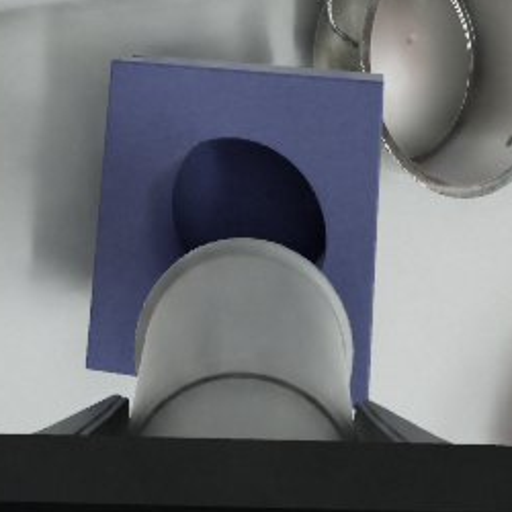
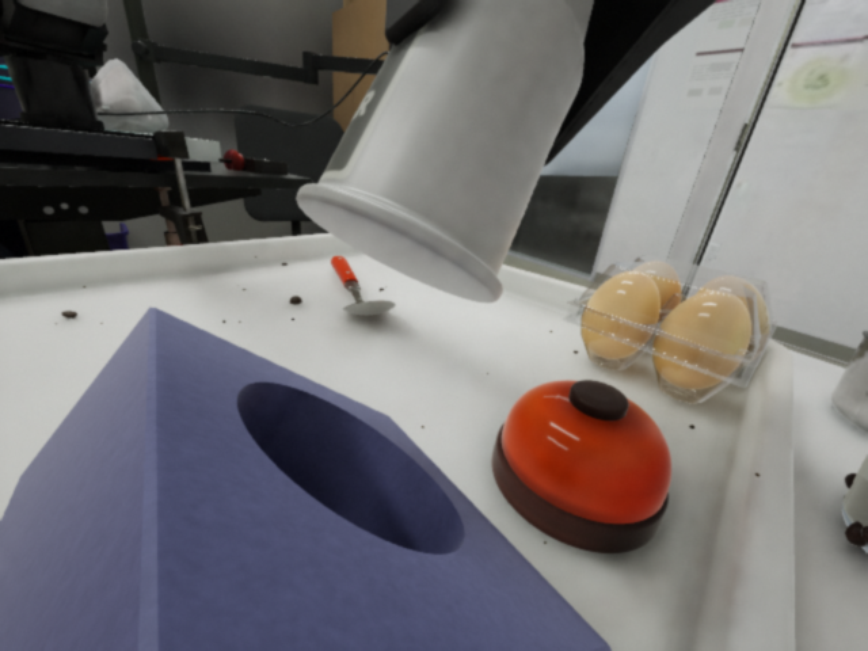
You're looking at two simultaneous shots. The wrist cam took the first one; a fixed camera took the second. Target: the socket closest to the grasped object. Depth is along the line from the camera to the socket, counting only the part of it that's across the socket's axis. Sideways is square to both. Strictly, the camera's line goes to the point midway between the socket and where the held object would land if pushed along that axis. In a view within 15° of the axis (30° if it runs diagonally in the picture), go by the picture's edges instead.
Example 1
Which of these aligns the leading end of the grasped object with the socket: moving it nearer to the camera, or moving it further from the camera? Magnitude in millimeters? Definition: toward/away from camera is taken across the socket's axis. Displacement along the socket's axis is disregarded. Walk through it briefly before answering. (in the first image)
The first image: leading end at [243, 346], socket at [230, 235]
The second image: leading end at [398, 258], socket at [358, 454]
Let g be the gap along the axis, d the offset away from the first image's camera, and s the offset to the right in the first image
s ≈ 15.1 mm
In the first image it looks 15.7 mm out along the axis: 0.28 g + 0.95 d - 0.11 s = 15.7
In the second image it looks 36.5 mm out along the axis: 0.96 g + 0.28 d - 0.08 s = 36.5
Solving: g = 37.1 mm, d = 7.3 mm
Final answer: nearer, 7.3 mm
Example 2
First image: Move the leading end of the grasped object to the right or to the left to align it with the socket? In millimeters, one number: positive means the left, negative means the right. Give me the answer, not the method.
+15.1
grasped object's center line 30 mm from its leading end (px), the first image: [242, 422]
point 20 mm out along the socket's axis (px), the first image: [215, 255]
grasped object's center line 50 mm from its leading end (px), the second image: [496, 53]
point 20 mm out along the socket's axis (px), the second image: [415, 370]
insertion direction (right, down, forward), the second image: [-0.56, 0.82, -0.08]
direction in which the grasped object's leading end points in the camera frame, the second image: [-0.43, 0.90, -0.03]
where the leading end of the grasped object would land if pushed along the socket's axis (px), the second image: [295, 405]
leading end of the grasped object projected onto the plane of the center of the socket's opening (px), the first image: [266, 292]
